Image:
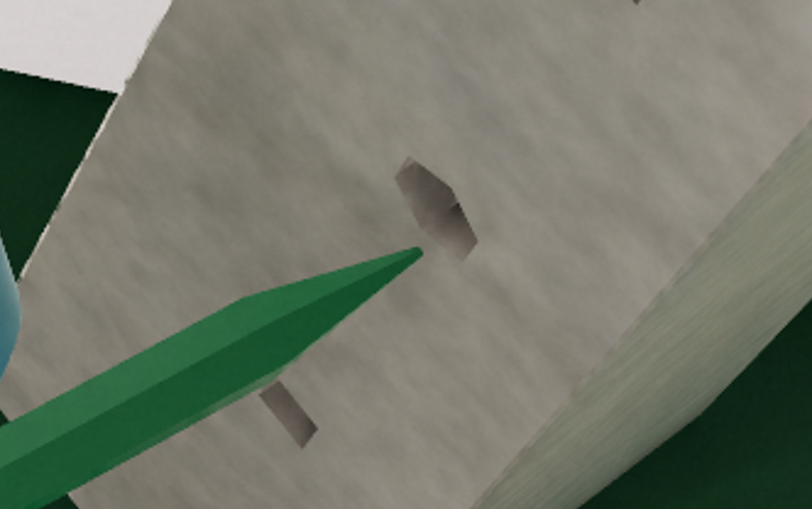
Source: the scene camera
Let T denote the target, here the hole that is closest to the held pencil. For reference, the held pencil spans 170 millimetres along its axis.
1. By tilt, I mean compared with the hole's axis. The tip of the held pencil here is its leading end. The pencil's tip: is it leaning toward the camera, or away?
away
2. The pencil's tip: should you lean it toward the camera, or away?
toward
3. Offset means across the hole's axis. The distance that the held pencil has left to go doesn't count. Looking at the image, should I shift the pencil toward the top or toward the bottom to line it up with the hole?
Shift it toward the top of the image.
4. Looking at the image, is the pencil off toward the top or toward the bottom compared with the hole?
It's off toward the bottom of the image.
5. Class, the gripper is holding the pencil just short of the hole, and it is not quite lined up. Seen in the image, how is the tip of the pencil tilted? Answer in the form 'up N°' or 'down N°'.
down 6.4°
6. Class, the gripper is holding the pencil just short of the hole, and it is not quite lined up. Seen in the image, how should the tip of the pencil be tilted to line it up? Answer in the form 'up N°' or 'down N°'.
up 6.4°
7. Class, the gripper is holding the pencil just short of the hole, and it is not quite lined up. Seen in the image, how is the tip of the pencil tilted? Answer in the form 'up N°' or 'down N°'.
down 6.4°
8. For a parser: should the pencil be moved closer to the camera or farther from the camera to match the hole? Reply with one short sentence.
It should be moved closer to the camera.
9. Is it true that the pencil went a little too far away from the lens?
Yes
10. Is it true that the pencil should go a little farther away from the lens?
No
